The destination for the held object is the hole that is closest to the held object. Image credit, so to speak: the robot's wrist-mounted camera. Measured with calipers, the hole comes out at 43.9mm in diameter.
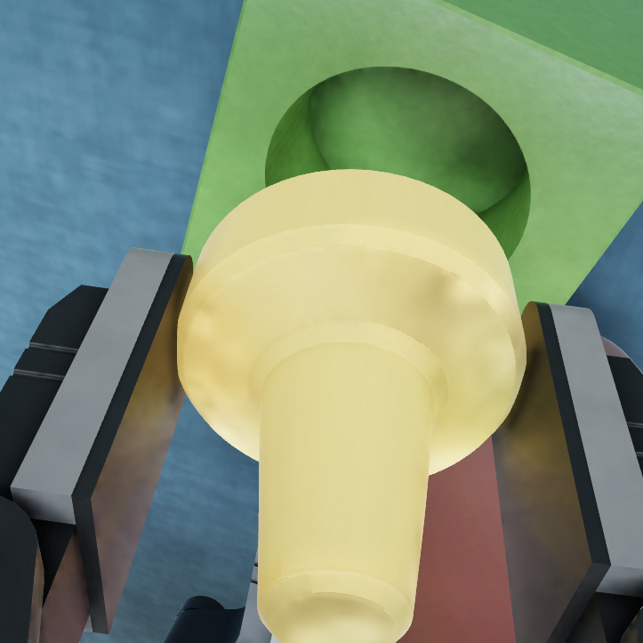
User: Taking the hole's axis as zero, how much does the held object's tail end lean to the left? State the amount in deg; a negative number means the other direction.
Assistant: -11

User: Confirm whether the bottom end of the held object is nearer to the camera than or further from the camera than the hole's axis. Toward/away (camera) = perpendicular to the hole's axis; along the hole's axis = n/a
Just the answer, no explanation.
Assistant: Nearer
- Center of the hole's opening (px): [393, 196]
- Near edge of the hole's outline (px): [441, 76]
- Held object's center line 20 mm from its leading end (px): [344, 421]
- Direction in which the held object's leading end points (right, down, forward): [0.07, -0.65, 0.76]
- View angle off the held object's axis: 41 deg
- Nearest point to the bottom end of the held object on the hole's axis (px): [346, 314]
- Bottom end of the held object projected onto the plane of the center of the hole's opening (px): [399, 188]
